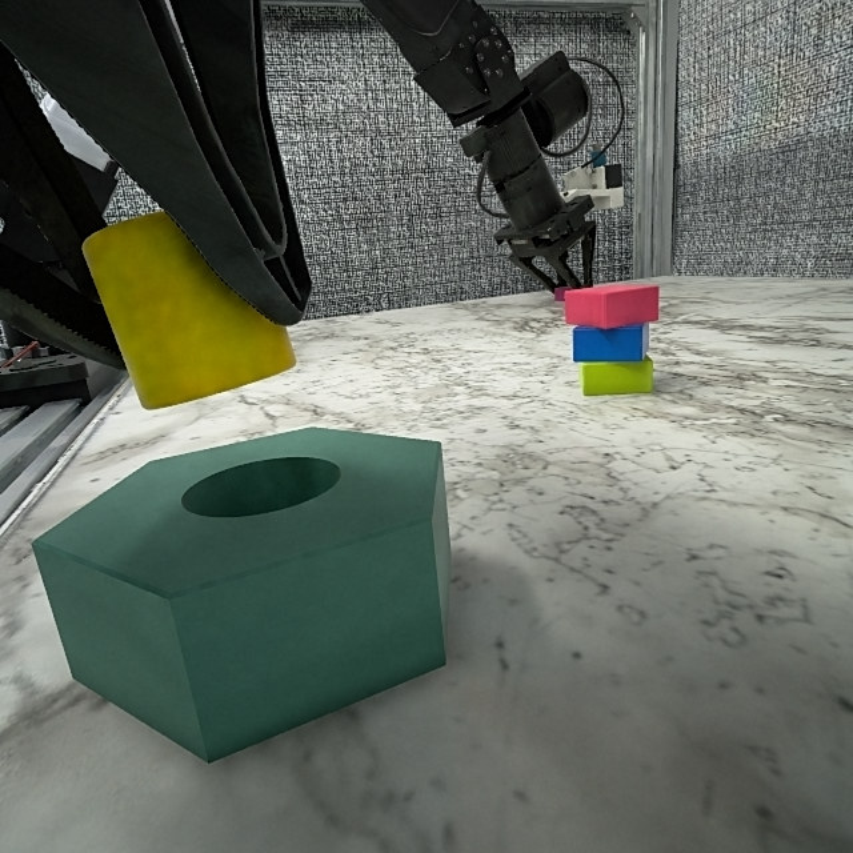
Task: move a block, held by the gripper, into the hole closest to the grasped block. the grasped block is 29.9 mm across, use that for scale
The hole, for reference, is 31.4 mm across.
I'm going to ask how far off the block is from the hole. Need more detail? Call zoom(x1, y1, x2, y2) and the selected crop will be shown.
zoom(70, 230, 570, 730)
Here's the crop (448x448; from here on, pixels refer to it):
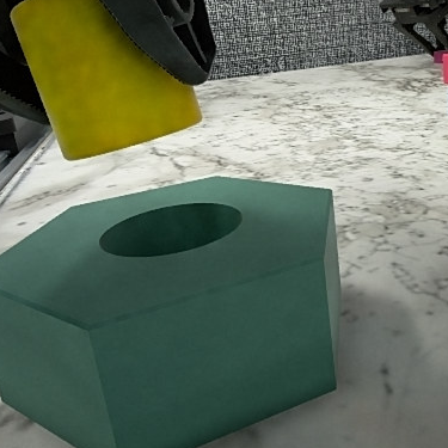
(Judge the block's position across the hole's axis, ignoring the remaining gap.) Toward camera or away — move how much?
2.7 mm toward the camera.
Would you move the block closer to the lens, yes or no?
Yes
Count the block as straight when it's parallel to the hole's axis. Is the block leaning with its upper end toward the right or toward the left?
Its upper end is leaning toward the left.
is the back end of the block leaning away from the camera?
yes
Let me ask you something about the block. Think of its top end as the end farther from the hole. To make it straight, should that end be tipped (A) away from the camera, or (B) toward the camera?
B
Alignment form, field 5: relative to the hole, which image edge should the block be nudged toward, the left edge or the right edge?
Right edge
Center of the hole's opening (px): (172, 226)
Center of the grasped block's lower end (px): (137, 140)
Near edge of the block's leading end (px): (135, 145)
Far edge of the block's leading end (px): (138, 136)
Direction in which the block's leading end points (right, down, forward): [0.26, 0.94, 0.21]
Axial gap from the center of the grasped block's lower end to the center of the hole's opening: 20.1 mm
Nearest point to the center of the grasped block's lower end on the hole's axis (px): (157, 140)
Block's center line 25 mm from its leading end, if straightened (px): (114, 21)
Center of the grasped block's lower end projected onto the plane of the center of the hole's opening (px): (153, 226)
